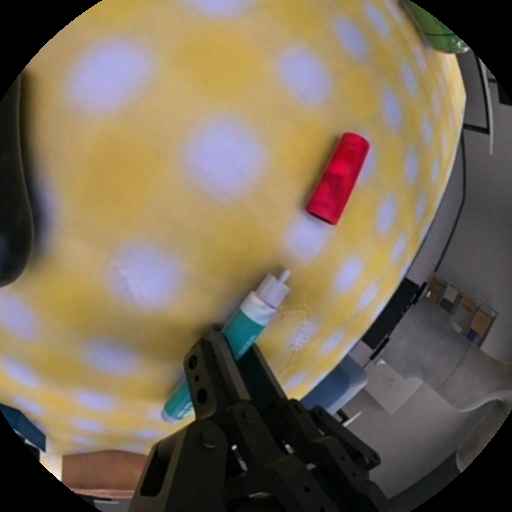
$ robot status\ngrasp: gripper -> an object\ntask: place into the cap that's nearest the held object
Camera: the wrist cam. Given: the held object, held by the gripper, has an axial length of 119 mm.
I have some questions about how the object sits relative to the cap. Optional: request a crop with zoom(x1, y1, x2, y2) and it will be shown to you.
zoom(190, 170, 370, 350)
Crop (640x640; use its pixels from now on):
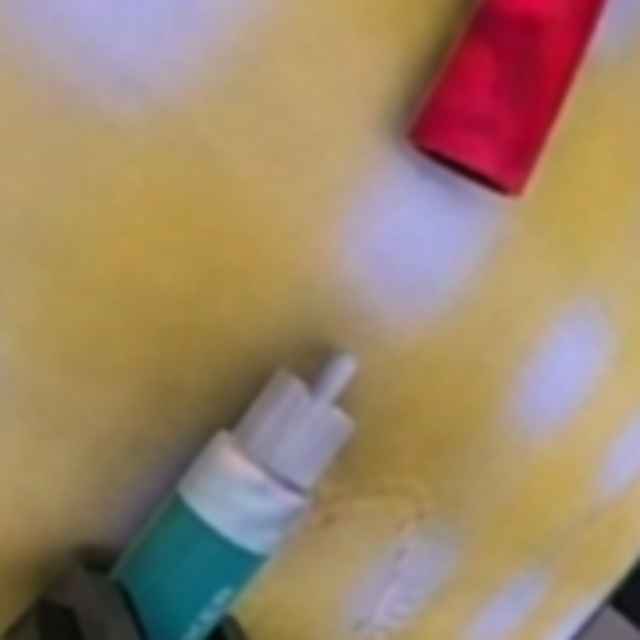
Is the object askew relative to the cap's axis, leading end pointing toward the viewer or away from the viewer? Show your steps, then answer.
If it were straight, the object would be seen about 101° from end-on
It's seen about 88° from end-on
Its back end leans 101 - 88 = 13° toward the viewer, so its leading end points away from the viewer
Final answer: Away
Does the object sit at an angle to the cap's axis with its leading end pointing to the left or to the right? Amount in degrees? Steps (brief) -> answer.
Leading end at (352, 351)
30 mm back along its center line: (215, 534)
If it were straight, that would be at (249, 535)
The difference has a component of 28.5 px to the left
At about 7.33 px/mm, that's 28.5 / 7.33 = 3.9 mm
Its back end leans asin(3.9 / 30) = 7° that way, so its leading end points to the right
Final answer: Right, 7°
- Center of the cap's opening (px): (462, 169)
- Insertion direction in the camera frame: [0.43, -0.88, -0.21]
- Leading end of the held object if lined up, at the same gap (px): (364, 357)
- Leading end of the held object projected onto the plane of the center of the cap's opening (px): (449, 162)
